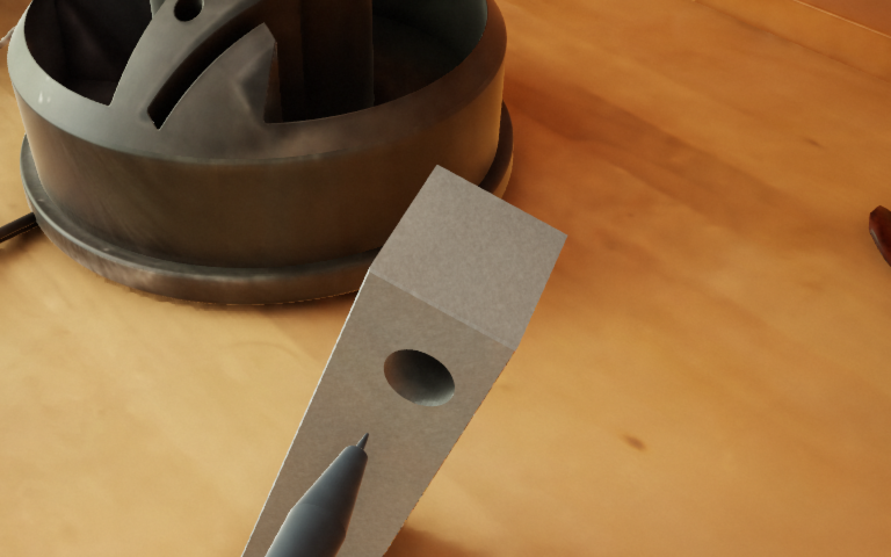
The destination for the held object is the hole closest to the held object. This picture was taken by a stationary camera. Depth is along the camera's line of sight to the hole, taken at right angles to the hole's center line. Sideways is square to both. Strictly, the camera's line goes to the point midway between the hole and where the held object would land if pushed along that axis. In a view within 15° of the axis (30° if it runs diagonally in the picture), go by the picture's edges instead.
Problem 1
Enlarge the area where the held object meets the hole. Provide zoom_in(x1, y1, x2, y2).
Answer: zoom_in(170, 137, 590, 557)
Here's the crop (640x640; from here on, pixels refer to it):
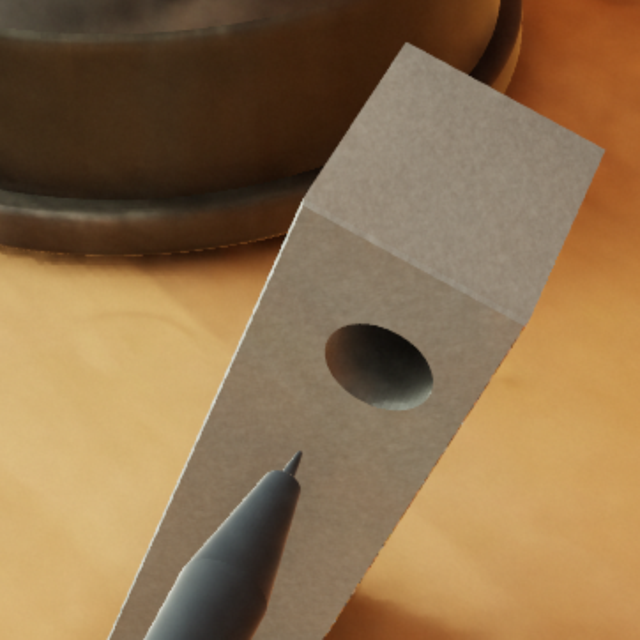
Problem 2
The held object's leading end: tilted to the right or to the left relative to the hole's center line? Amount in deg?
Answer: 0 degrees
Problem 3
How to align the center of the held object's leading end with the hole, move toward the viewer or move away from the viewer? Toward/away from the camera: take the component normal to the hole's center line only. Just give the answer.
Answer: away
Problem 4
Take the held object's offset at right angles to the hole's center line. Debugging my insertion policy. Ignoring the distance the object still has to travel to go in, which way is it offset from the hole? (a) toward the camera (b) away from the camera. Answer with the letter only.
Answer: a
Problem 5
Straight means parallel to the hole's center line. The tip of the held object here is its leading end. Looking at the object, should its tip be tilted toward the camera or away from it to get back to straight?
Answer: toward
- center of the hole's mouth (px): (378, 367)
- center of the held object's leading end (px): (300, 451)
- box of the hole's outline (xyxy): [324, 323, 433, 410]
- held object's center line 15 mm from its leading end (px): (244, 555)
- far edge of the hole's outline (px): (360, 400)
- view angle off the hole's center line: 49 degrees
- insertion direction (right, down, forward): [0.34, -0.60, 0.72]
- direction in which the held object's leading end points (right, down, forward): [0.31, -0.56, 0.77]
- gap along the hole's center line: 16.5 mm
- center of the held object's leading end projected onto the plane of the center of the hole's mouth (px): (358, 347)
